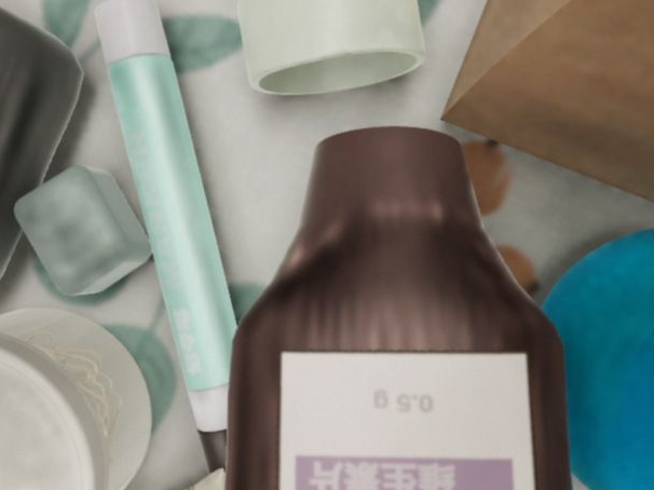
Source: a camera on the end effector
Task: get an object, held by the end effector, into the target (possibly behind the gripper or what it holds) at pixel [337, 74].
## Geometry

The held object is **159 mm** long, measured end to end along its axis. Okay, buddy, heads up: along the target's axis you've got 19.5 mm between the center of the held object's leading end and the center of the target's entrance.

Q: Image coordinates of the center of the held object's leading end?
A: (387, 154)
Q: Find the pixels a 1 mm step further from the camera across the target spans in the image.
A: 1.0
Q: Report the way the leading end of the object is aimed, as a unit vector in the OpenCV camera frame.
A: [0.02, -0.98, 0.19]
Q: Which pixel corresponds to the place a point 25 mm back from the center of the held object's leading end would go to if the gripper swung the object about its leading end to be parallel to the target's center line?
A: (402, 267)
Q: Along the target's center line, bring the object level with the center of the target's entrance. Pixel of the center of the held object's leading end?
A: (375, 63)
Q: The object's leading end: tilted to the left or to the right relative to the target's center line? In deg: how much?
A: 8 degrees right
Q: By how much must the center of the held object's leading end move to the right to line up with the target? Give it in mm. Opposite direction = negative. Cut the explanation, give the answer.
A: -8.4
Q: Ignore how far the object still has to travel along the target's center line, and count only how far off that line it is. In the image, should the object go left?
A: Yes
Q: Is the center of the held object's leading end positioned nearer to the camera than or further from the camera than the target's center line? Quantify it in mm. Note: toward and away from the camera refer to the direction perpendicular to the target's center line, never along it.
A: 5.1 mm nearer
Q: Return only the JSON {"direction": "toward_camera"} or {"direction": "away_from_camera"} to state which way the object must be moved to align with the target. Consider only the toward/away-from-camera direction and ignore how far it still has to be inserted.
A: {"direction": "away_from_camera"}
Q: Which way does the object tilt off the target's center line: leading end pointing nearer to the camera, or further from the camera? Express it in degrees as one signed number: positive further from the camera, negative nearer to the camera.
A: 16
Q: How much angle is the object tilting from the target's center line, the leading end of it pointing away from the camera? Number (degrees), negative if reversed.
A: 16
